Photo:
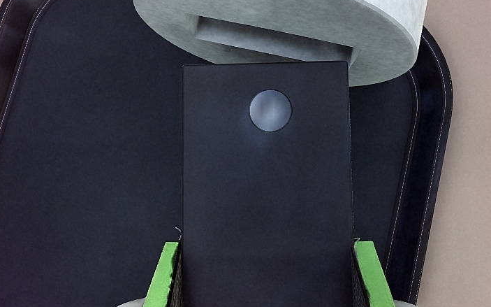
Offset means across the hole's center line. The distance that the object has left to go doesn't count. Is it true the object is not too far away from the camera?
No
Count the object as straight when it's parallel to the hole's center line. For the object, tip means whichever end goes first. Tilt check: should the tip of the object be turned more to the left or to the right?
right
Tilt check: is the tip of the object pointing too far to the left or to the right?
left
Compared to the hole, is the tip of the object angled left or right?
Left.
